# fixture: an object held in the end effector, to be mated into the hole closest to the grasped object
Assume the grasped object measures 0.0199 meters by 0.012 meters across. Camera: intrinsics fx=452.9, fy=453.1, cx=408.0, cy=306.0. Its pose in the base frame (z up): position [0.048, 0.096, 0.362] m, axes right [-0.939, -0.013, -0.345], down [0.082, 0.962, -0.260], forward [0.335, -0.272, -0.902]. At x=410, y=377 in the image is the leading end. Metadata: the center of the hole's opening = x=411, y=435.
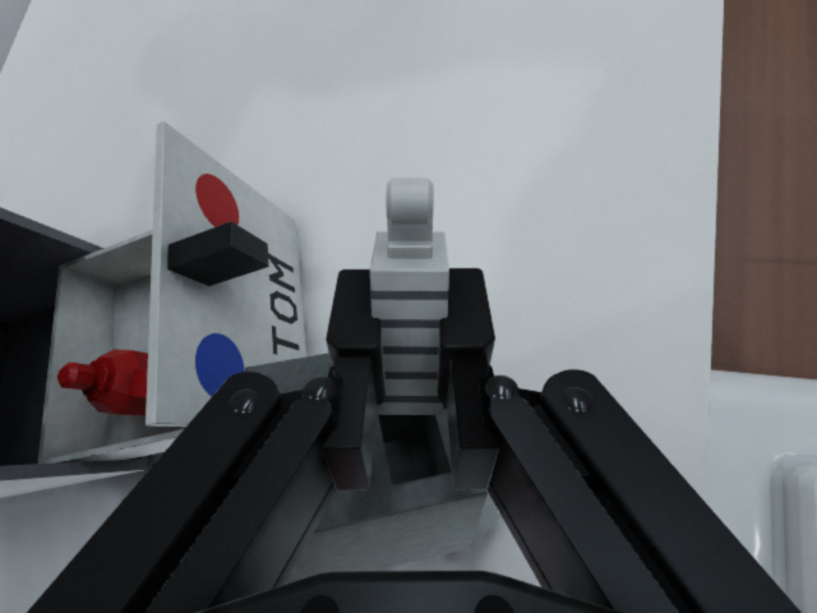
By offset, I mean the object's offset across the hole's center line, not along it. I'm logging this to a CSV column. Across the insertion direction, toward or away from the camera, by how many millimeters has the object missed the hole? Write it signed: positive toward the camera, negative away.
2.7

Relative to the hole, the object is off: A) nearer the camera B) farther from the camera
A

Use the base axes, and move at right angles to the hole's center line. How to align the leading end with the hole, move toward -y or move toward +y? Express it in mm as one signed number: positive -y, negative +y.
2.4

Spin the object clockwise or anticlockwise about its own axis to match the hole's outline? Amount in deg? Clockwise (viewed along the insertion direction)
13° anticlockwise

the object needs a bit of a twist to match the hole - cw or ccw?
ccw

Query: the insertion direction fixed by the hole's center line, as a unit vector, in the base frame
[0.30, 0.45, -0.84]

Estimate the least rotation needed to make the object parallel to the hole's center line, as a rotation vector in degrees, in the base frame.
[-13, 0, -5]

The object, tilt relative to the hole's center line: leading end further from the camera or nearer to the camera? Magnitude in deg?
14° nearer

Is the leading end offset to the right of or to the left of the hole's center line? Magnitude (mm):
0.2 mm left

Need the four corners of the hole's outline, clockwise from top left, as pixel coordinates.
x=375, y=402, x=428, y=392, x=451, y=472, x=391, y=485

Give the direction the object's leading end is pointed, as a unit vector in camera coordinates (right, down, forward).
[0.00, 0.83, 0.55]

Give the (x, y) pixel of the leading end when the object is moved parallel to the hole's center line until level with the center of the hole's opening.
x=410, y=445

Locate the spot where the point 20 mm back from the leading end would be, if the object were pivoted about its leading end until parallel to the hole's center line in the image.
x=409, y=309
